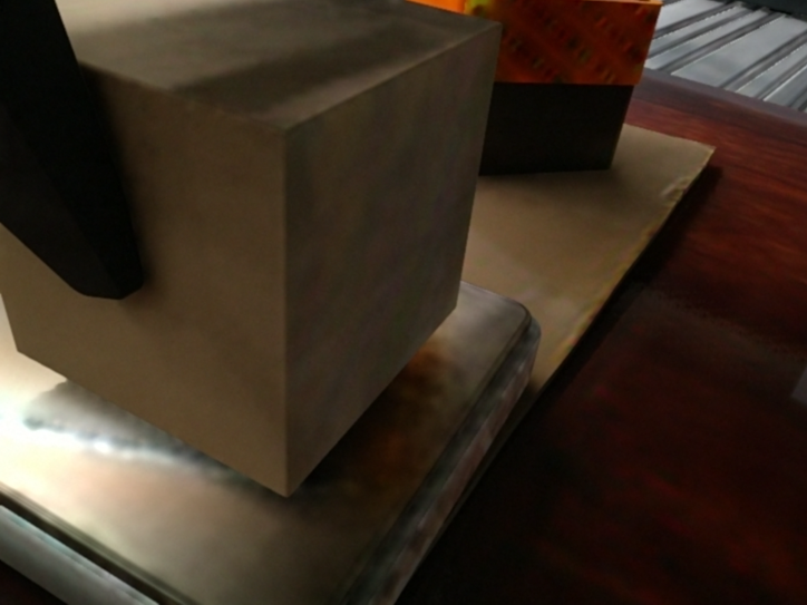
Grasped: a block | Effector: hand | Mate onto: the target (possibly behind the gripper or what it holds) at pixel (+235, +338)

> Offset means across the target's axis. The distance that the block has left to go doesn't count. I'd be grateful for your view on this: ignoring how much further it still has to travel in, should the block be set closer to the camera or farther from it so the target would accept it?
farther
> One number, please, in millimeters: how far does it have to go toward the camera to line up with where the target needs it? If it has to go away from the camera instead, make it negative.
-6 mm
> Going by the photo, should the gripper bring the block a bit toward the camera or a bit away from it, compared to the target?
A bit away from the camera, 6 mm.
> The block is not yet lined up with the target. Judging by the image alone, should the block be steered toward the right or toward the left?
Toward the left
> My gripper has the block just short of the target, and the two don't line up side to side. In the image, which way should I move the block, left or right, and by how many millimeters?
Left, 4 mm
